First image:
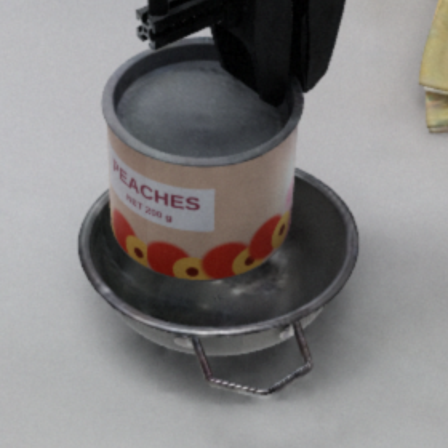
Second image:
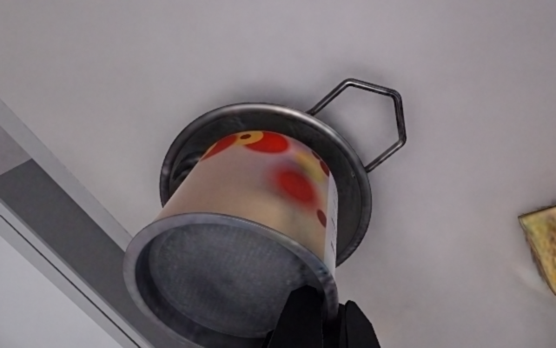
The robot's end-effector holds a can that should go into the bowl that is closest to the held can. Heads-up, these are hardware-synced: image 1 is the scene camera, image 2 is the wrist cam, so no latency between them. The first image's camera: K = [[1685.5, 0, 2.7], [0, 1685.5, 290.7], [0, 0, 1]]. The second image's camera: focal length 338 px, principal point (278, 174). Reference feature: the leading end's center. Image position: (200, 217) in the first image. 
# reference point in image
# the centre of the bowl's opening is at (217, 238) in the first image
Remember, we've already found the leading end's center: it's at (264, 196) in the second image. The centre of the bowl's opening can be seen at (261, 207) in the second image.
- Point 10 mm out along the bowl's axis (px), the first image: (217, 216)
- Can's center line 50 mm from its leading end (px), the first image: (202, 110)
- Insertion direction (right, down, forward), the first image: [0.09, 0.74, 0.67]
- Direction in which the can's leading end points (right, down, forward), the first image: [0.07, 0.69, 0.72]
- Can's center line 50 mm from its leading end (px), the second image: (233, 286)
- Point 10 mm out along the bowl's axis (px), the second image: (257, 220)
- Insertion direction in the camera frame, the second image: [0.13, -0.47, 0.87]
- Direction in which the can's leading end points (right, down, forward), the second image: [0.17, -0.52, 0.84]
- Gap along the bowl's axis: 3.6 mm
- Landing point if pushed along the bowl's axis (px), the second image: (266, 191)
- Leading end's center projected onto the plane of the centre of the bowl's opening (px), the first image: (200, 225)
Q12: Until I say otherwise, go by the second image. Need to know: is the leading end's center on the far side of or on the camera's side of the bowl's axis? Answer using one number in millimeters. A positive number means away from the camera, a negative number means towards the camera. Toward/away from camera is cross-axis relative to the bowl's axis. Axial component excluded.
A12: -9.1
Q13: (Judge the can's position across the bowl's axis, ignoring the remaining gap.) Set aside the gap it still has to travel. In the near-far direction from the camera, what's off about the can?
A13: It's too near the camera.
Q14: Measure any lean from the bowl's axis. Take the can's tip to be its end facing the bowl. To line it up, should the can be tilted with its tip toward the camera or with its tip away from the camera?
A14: Tilt it 4° with its tip away from the camera.
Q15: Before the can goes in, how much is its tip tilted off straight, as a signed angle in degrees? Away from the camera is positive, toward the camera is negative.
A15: -4°
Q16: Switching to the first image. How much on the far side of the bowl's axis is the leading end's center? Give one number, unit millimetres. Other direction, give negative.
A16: 6.9
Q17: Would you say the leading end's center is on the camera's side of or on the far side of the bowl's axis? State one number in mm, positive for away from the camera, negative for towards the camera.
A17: 6.9
